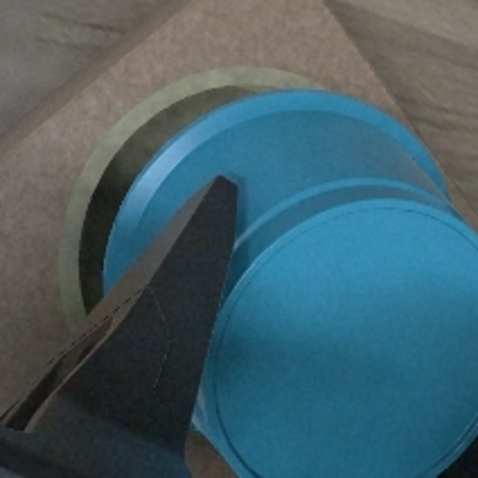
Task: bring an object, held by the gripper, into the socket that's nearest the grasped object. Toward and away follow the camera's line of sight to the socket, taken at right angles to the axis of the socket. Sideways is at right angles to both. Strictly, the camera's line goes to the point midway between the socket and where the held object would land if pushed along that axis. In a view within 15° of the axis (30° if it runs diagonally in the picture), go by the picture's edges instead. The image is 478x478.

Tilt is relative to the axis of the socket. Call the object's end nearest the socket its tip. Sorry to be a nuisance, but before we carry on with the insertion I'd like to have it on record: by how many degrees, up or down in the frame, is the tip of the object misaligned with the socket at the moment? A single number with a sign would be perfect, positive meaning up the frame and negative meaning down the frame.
+10.8°

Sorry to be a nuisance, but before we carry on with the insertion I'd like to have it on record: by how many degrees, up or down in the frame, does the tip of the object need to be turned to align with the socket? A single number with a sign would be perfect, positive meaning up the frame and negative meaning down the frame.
-10.8°

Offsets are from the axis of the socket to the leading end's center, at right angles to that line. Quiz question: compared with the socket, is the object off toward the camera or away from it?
Toward it
